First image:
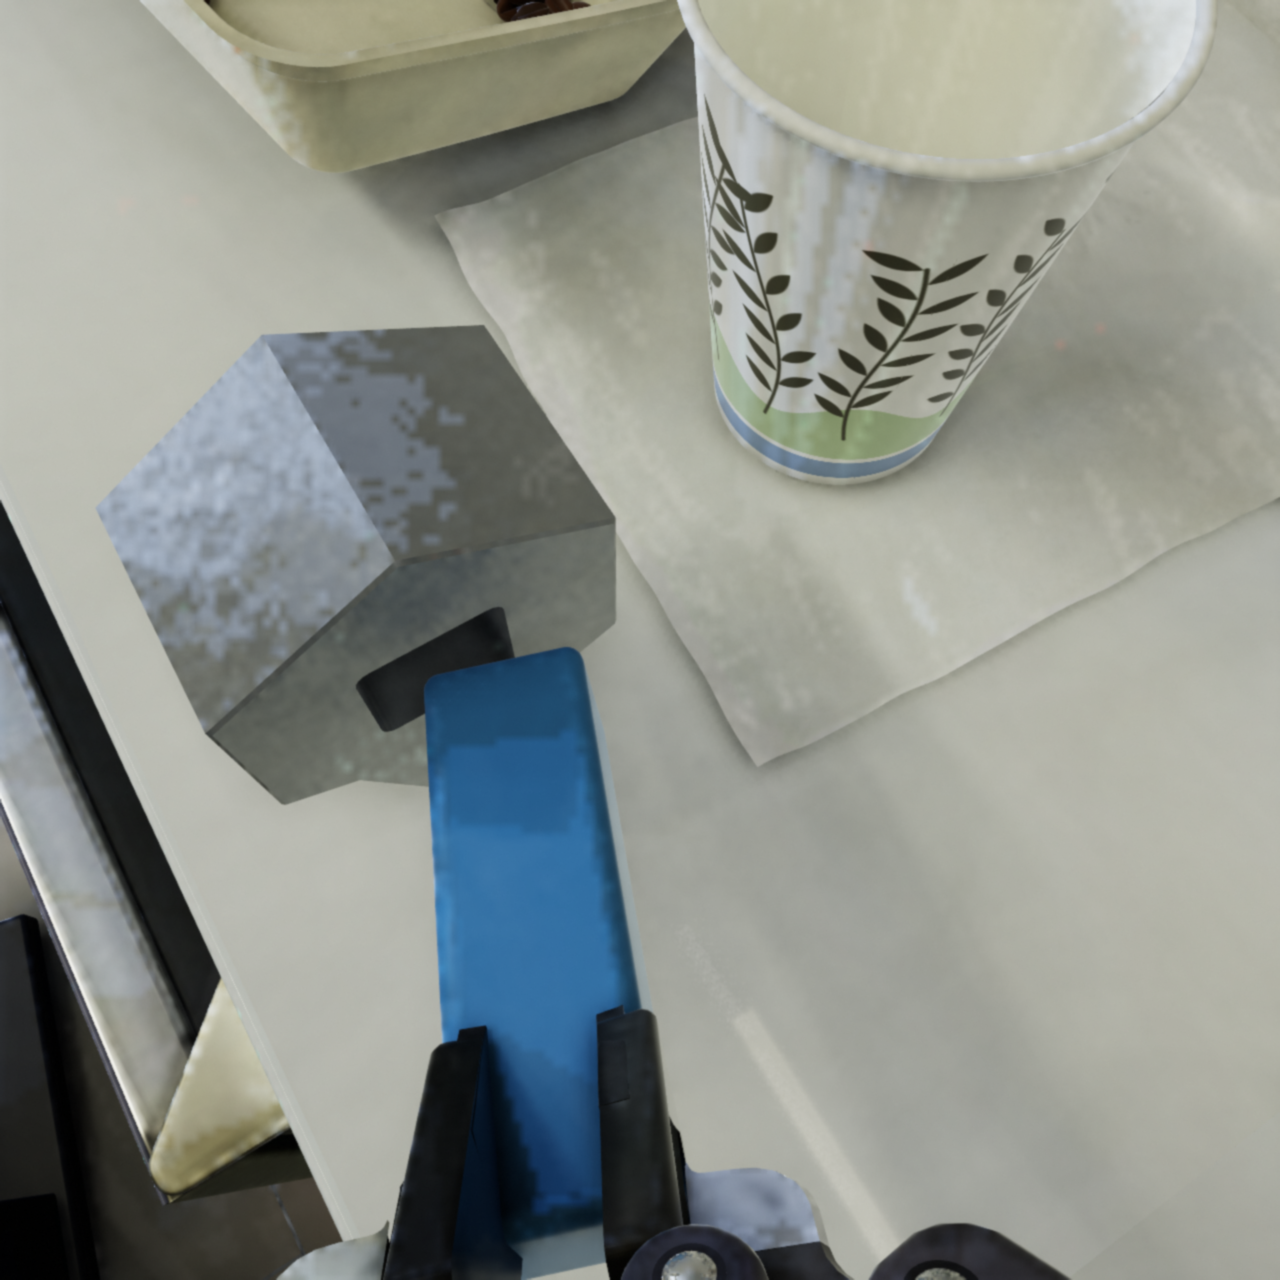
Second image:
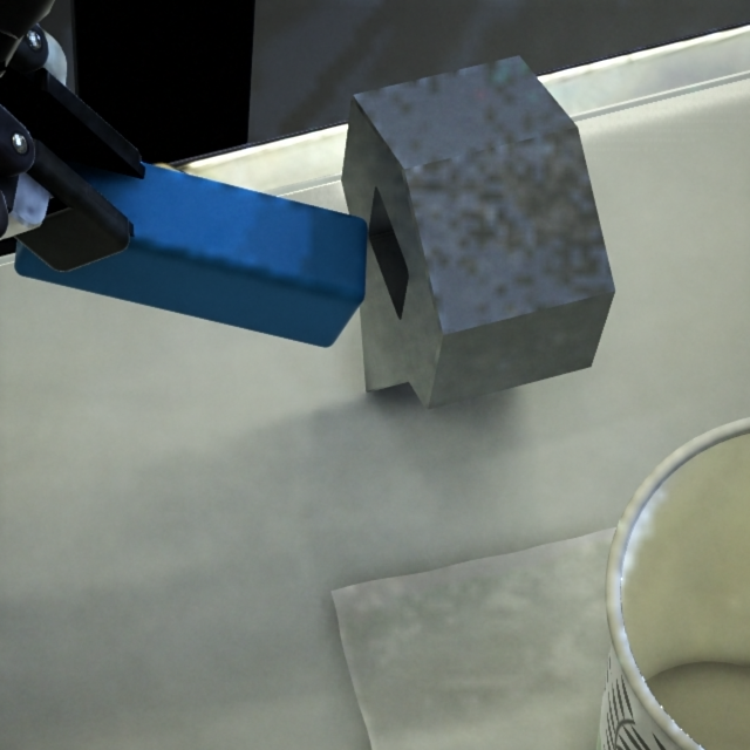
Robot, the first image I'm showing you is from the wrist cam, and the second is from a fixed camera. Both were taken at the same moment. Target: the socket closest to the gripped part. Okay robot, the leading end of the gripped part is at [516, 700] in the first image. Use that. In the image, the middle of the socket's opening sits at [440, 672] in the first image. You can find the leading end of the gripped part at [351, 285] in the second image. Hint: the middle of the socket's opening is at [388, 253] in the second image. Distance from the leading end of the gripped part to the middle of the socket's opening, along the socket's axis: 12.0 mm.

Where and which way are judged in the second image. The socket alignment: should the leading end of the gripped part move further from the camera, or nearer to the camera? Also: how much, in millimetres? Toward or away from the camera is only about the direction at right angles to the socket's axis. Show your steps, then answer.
The second image: leading end at [351, 285], socket at [388, 253]
The first image: leading end at [516, 700], socket at [440, 672]
Let g be the gap along the axis, d the offset away from the second image's camera, and s the offset downward in the second image
s ≈ 5.0 mm
In the second image it looks 10.1 mm out along the axis: 0.98 g + 0.22 d = 10.1
In the first image it looks 7.9 mm across the axis (right is positive): -0.5 d + 0.87 s = 7.9
Solving: g = 11.9 mm, d = -7.1 mm
Answer: Further, 7.1 mm

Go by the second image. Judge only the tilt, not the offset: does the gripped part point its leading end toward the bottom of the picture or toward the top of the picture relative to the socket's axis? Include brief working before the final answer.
Leading end at [351, 285]
50 mm back along its center line: [146, 234]
If it were straight, that would be at [144, 337]
The difference has a component of 98.4 px toward the top of the picture
At about 4.38 px/mm, that's 98.4 / 4.38 = 22.5 mm
Its tail end leans asin(22.5 / 50) = 27° that way, so its leading end points toward the bottom of the picture
Answer: Down

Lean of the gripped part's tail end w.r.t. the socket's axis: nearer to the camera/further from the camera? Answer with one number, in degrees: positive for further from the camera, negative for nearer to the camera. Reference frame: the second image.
-6

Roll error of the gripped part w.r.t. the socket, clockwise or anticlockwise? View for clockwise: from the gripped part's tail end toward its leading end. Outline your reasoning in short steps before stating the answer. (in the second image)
Across its leading end, its midline runs from [349, 326] to [352, 244]
Matched to the socket, that would run from [348, 328] to [353, 242]
So it's rolled about 3° anticlockwise
Answer: Anticlockwise

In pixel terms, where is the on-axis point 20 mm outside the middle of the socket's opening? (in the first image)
[500, 775]

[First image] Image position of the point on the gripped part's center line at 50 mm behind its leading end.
[553, 1012]

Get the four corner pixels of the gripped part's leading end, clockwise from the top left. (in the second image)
[370, 216], [367, 300], [331, 352], [335, 270]

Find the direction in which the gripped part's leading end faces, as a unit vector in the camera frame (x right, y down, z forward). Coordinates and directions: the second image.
[0.93, 0.22, 0.29]

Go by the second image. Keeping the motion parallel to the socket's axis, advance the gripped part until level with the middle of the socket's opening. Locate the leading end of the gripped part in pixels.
[399, 272]

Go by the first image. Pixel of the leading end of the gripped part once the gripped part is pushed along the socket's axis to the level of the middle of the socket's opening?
[480, 639]

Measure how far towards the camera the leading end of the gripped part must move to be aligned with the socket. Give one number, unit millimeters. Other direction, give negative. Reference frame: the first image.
-3.4

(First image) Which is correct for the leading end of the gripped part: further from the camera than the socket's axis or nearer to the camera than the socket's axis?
Nearer
